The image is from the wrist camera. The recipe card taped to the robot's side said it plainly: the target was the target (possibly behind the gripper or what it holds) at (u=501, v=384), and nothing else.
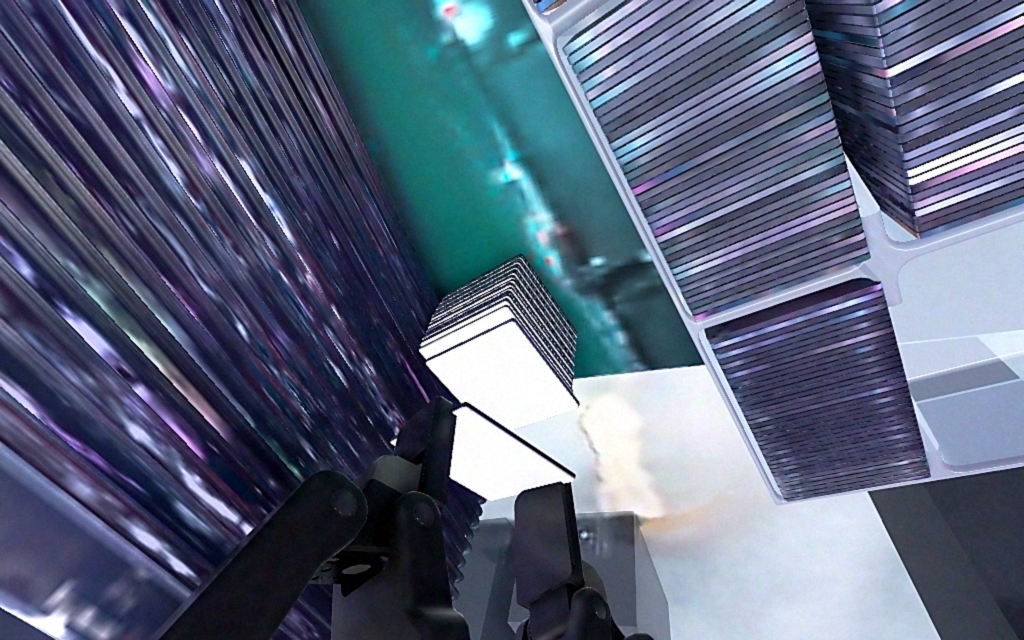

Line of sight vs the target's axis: 44 degrees
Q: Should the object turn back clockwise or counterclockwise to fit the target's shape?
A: clockwise
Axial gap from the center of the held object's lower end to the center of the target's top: 35.5 mm
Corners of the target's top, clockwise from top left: (422, 362), (513, 319), (581, 407), (492, 438)
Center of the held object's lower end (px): (481, 455)
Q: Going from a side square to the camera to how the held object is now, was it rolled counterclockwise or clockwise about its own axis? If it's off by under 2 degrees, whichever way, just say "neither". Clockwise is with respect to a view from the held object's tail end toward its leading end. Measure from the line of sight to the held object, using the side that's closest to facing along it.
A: Clockwise
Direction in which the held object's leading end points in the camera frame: [0.22, -0.71, 0.66]
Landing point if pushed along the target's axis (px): (502, 385)
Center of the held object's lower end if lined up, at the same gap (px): (479, 454)
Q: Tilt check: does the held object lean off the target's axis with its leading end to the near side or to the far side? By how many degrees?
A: 12 degrees to the near side
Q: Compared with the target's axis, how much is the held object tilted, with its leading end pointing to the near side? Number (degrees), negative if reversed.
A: 12
